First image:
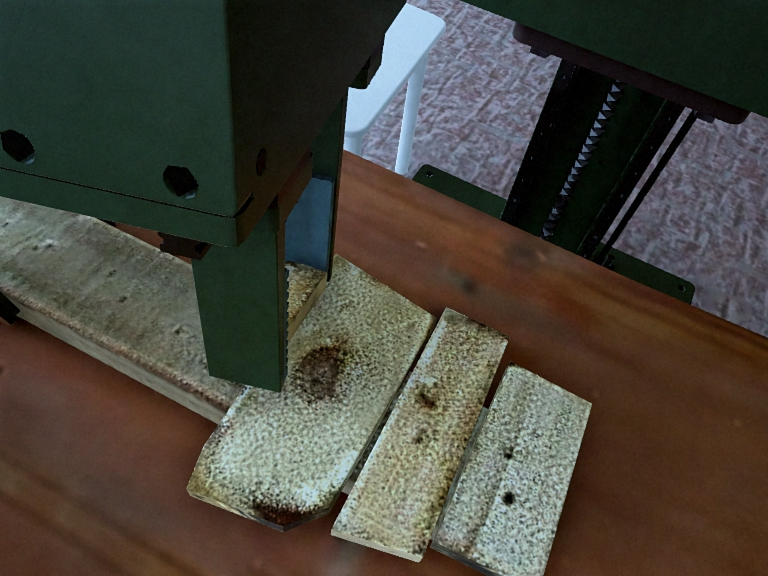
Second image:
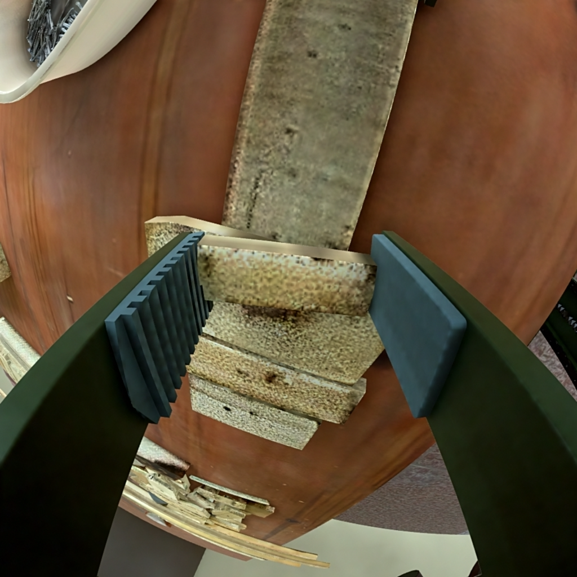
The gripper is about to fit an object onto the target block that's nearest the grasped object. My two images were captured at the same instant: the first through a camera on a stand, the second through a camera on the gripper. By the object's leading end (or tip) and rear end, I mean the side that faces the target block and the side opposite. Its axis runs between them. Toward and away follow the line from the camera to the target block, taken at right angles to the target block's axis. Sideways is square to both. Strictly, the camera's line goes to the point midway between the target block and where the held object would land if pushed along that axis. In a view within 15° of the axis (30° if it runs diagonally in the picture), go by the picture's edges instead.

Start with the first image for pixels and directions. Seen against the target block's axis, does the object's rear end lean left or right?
Right
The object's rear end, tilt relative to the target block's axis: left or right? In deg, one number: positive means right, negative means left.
4
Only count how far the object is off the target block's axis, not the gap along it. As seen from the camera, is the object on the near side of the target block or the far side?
far
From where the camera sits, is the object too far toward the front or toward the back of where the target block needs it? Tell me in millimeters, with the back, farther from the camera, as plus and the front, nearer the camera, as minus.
+20 mm
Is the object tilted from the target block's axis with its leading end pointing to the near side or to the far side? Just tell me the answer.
Near side
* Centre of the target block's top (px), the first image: [322, 381]
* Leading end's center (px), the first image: [277, 321]
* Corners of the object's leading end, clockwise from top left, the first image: [287, 275], [326, 288], [265, 377], [220, 360]
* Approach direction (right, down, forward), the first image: [-0.10, 0.57, 0.82]
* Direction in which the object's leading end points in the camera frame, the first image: [-0.14, 0.75, 0.64]
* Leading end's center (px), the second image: [286, 269]
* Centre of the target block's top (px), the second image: [259, 305]
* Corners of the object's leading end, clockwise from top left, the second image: [204, 234], [373, 254], [360, 302], [203, 284]
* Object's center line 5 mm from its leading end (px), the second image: [287, 277]
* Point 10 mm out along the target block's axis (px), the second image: [249, 320]
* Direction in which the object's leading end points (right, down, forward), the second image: [-0.01, -0.47, 0.88]
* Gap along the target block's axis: 10 mm
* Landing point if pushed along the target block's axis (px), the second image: [294, 256]
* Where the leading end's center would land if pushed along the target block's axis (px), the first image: [278, 336]
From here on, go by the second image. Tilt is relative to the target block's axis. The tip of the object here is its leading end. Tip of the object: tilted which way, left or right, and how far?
13° to the left
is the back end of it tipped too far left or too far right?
right
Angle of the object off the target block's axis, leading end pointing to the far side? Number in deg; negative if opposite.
8
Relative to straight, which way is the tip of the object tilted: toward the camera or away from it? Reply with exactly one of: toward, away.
away
